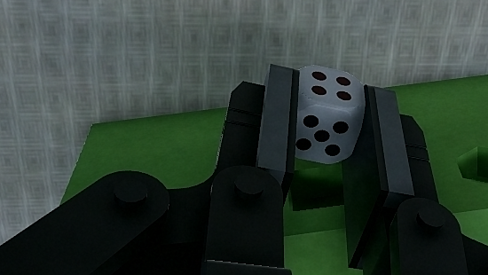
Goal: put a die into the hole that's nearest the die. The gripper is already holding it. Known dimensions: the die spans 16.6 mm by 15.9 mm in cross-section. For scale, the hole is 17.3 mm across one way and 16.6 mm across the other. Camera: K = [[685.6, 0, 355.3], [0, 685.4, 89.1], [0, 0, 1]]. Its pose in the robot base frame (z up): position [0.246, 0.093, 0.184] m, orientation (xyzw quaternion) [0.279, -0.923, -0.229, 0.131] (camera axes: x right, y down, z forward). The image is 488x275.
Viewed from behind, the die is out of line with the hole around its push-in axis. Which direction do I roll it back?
Counterclockwise
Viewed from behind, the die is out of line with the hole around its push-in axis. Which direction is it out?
Clockwise
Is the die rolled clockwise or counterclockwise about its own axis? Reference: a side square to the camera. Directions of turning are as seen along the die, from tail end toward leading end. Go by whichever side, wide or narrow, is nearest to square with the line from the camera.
counterclockwise
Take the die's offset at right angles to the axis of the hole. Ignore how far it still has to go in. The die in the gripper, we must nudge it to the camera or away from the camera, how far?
Away from the camera, 3.6 mm.
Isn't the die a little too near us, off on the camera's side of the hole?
Yes
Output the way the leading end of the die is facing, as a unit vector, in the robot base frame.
[-0.33, 0.94, -0.11]
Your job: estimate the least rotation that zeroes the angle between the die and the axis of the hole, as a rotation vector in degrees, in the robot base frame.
[5, 4, 20]
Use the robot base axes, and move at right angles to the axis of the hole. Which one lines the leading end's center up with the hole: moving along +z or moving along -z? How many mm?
3.6 mm -z
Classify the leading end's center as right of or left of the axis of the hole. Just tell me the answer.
left
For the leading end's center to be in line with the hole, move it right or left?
right
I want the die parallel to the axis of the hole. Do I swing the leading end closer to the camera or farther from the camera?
closer
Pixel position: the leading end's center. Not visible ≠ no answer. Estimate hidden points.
(313, 141)
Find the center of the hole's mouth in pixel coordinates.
(322, 186)
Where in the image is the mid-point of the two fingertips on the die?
(321, 127)
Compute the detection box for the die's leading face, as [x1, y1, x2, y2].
[278, 117, 347, 166]
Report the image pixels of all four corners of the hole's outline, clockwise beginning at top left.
(287, 171), (352, 162), (359, 202), (289, 212)
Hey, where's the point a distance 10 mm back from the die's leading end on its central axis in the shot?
(323, 108)
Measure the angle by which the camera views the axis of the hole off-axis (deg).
52
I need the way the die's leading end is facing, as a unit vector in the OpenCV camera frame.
[-0.28, 0.79, 0.54]
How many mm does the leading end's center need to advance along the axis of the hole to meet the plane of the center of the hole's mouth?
16.5 mm
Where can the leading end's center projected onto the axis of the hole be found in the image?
(315, 132)
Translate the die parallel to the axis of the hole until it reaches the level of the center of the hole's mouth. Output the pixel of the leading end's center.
(320, 195)
